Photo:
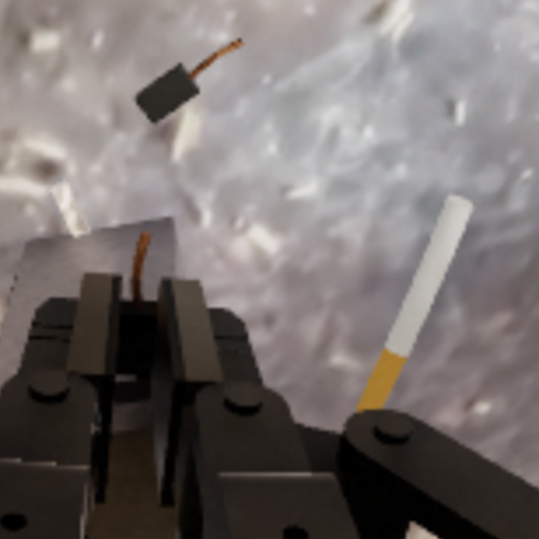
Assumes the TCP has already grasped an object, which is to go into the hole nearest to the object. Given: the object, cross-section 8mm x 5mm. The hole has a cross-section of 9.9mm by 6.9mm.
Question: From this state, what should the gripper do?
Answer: Swing the object's tail end 14.9° left and 5.4° away from the camera, pivoting on its leading end. Move the object 3 mm towards the camera. Then slide it straight in.

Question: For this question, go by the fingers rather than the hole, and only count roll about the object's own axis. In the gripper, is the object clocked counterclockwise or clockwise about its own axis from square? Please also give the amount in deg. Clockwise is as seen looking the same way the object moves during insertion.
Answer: Hard to tell from this view: somewhere between 12.0° clockwise and 20.0° counterclockwise. I'd look again from closer, or from another side.
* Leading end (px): (132, 368)
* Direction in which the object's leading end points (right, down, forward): [-0.08, 0.90, 0.43]
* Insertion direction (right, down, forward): [0.19, 0.91, 0.38]
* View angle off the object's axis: 50.9°
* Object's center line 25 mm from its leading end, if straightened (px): (104, 251)
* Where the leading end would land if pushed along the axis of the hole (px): (135, 380)
